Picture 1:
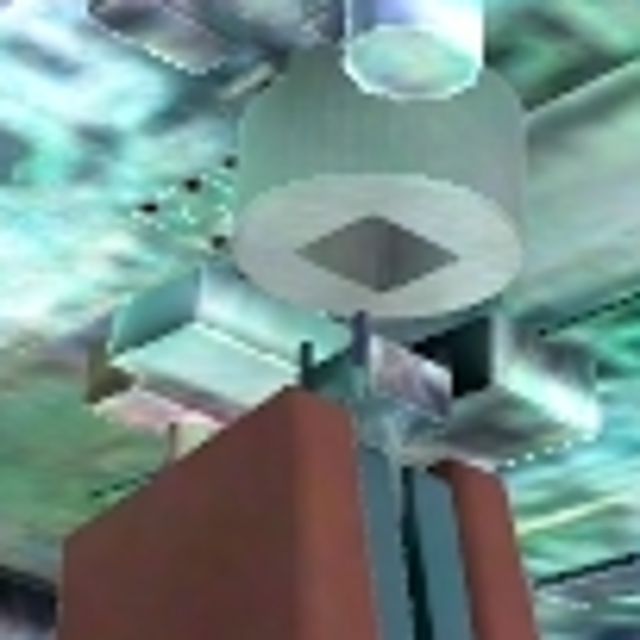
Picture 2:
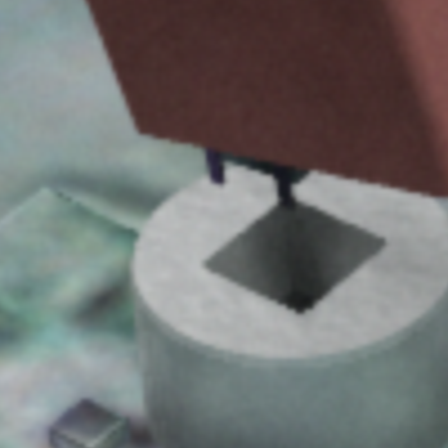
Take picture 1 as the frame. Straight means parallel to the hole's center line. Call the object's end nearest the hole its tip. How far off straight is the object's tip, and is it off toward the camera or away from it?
5°, away from the camera
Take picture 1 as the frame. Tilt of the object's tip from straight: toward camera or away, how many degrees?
Away, 5°
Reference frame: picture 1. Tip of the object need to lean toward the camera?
Yes
